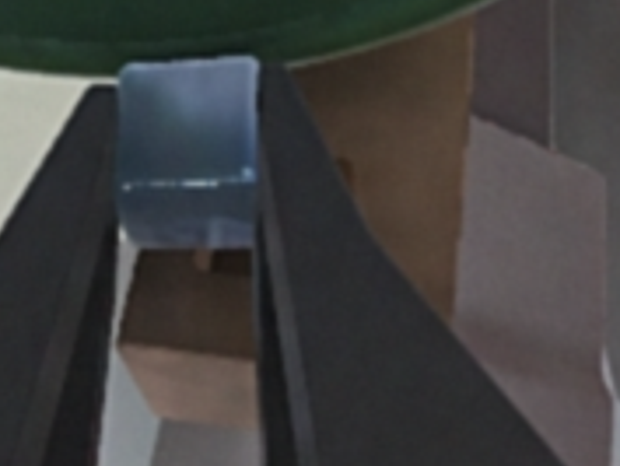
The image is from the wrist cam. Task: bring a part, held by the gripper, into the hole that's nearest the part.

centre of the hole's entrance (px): (277, 213)
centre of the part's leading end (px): (206, 188)
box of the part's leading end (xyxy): [129, 124, 278, 254]
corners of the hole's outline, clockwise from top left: (218, 145), (359, 158), (341, 286), (191, 269)
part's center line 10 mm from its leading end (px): (194, 151)
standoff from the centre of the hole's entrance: 9 mm
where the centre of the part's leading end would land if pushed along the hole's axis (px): (213, 219)
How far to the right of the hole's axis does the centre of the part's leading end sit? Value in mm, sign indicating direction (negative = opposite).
-8
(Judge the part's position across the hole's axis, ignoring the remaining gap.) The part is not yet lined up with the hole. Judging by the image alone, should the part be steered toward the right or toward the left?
Toward the right
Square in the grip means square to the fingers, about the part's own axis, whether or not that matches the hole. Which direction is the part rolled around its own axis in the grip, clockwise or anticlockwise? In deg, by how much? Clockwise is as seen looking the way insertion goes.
clockwise, 1 deg
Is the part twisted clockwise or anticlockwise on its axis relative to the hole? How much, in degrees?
anticlockwise, 9 deg
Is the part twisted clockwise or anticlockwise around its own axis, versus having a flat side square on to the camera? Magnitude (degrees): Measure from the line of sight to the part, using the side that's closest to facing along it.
clockwise, 18 deg
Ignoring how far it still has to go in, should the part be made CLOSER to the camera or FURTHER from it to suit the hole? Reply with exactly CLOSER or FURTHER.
CLOSER
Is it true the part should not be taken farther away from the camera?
Yes
